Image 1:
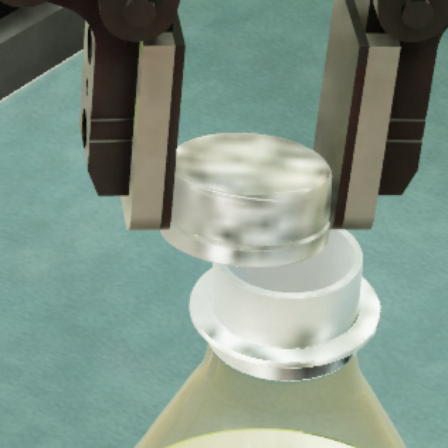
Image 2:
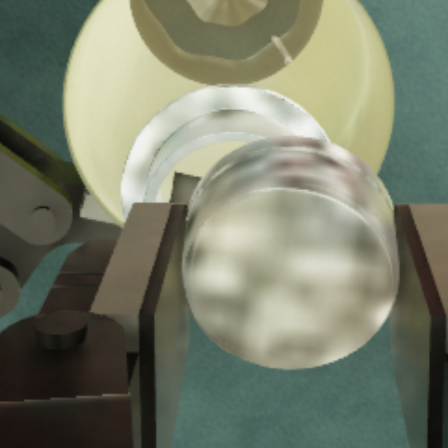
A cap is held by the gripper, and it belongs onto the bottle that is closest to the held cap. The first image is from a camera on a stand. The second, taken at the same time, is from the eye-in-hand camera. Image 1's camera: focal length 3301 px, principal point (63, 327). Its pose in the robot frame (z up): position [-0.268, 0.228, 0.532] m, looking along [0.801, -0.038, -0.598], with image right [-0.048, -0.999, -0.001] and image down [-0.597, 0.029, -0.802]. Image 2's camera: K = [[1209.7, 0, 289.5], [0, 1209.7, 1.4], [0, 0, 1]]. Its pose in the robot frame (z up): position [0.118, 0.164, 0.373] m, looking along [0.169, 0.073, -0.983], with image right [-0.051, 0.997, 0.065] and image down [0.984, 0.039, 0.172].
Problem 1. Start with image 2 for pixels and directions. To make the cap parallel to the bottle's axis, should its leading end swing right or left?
Left
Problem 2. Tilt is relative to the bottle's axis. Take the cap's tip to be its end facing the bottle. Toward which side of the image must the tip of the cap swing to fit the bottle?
Left
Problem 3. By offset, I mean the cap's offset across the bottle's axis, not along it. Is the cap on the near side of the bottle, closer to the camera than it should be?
No
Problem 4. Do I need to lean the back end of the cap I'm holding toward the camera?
Yes.
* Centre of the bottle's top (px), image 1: (288, 252)
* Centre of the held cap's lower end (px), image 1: (243, 231)
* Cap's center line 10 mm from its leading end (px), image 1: (248, 176)
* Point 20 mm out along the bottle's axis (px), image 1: (293, 152)
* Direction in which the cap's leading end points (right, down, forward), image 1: [-0.05, 0.89, 0.45]
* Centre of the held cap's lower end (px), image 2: (290, 230)
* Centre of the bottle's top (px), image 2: (233, 218)
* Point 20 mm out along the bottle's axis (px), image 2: (236, 276)
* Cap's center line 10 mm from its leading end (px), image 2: (290, 271)
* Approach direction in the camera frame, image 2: [-0.07, -0.17, 0.98]
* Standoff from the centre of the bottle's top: 4.8 mm
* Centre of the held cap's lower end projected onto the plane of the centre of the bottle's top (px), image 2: (288, 217)
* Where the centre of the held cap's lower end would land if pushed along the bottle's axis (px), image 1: (242, 255)
